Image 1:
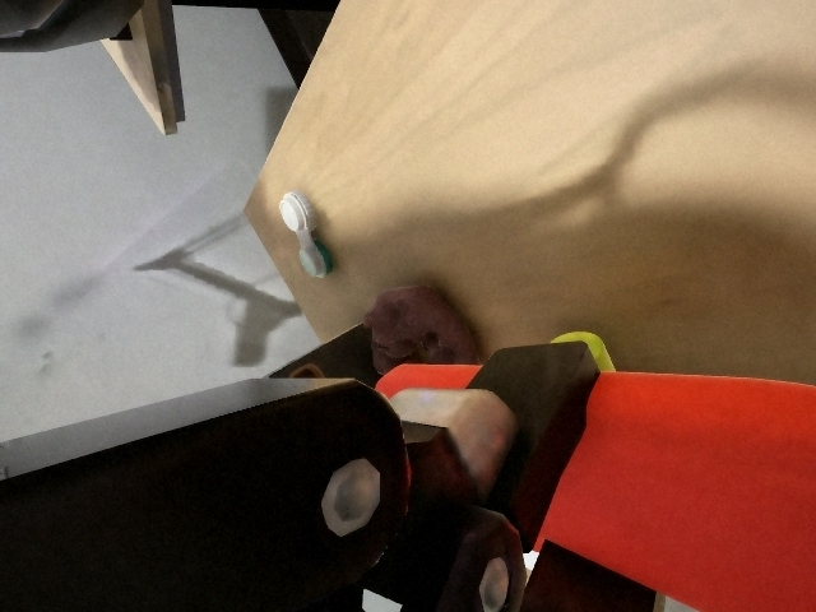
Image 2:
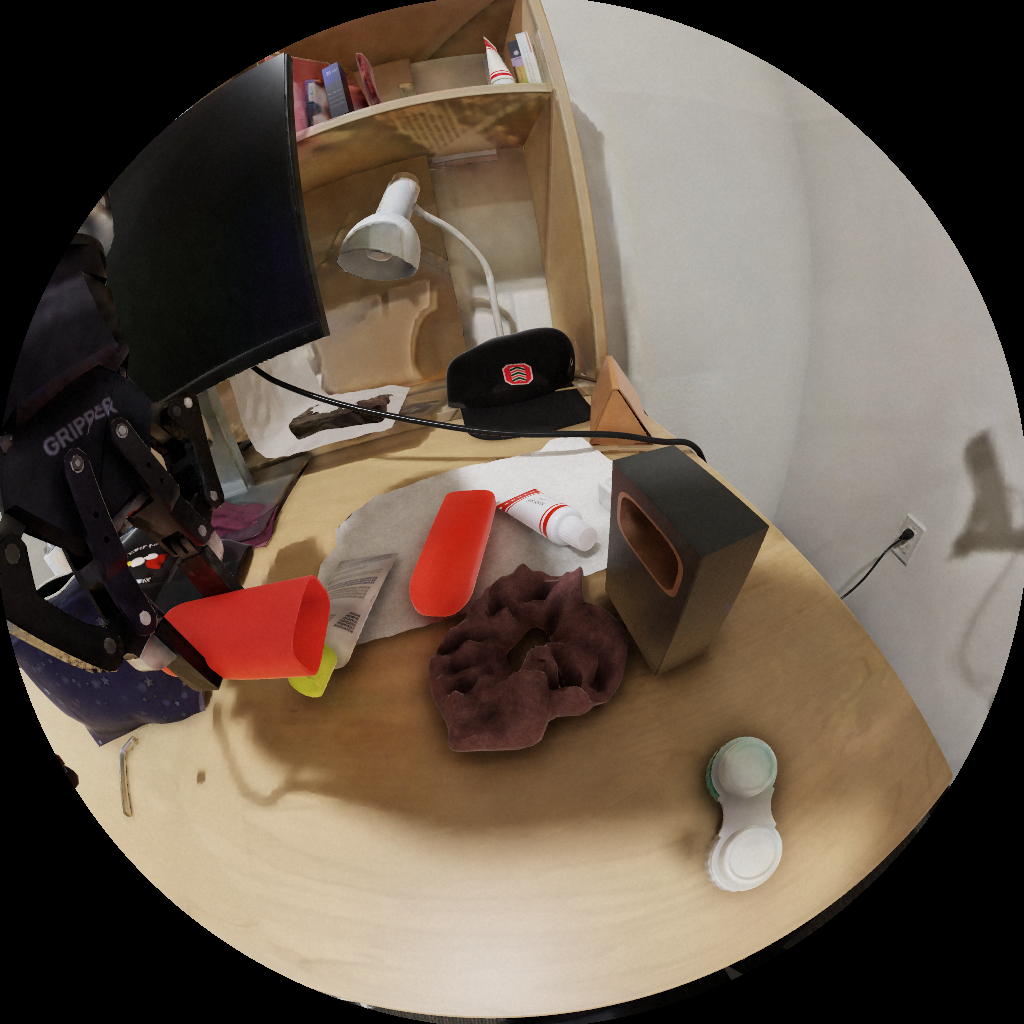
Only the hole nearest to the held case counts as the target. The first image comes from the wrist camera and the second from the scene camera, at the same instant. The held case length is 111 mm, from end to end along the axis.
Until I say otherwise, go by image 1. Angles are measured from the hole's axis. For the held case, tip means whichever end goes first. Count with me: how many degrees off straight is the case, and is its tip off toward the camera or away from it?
4.0 degrees, toward the camera.
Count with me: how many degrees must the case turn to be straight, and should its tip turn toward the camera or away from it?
4.0 degrees, away from the camera.
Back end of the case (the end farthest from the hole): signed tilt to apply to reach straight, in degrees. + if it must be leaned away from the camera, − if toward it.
-4.0°
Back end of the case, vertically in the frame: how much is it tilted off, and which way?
3.7°, down
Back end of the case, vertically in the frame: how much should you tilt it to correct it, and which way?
3.7°, up
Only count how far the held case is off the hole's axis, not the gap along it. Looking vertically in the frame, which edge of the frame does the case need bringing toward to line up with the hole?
The top edge
